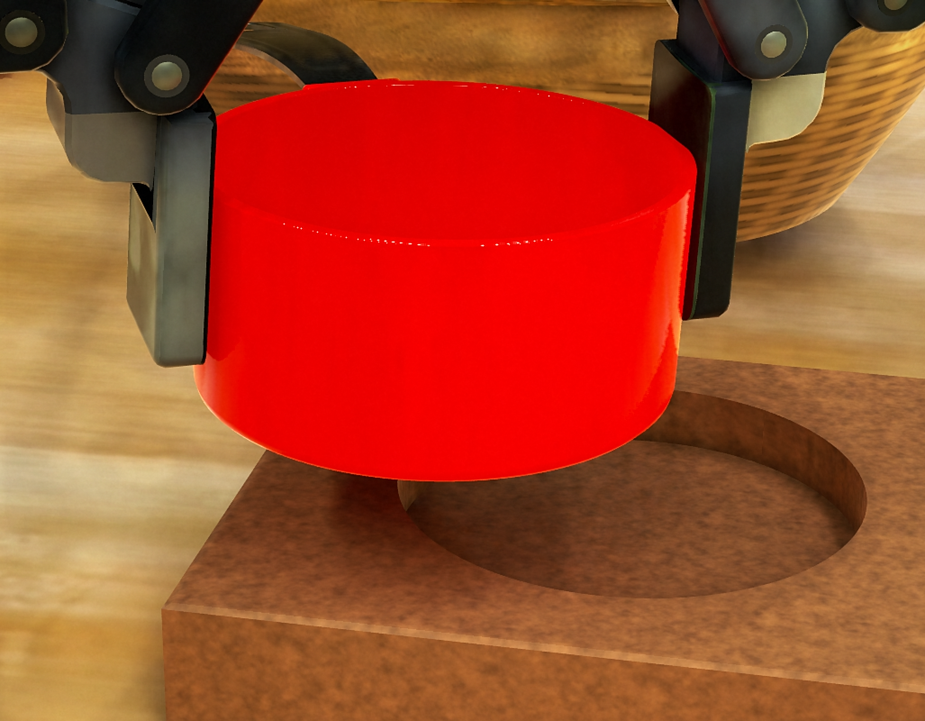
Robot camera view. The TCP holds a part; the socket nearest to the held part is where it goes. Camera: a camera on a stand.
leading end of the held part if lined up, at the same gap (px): [638, 349]
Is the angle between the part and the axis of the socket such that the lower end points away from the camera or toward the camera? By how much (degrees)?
0°
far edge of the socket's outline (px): [626, 386]
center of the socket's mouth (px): [632, 482]
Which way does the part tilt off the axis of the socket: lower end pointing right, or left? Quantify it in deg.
1° left
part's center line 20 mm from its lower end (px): [438, 253]
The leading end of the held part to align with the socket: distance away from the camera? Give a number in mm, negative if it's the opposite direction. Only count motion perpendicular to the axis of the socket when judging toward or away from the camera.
13.7
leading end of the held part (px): [435, 380]
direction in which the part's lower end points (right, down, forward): [-0.05, 0.92, 0.39]
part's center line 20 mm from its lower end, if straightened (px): [436, 253]
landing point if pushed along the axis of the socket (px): [434, 517]
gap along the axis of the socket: 22.7 mm
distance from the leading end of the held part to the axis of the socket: 33.2 mm
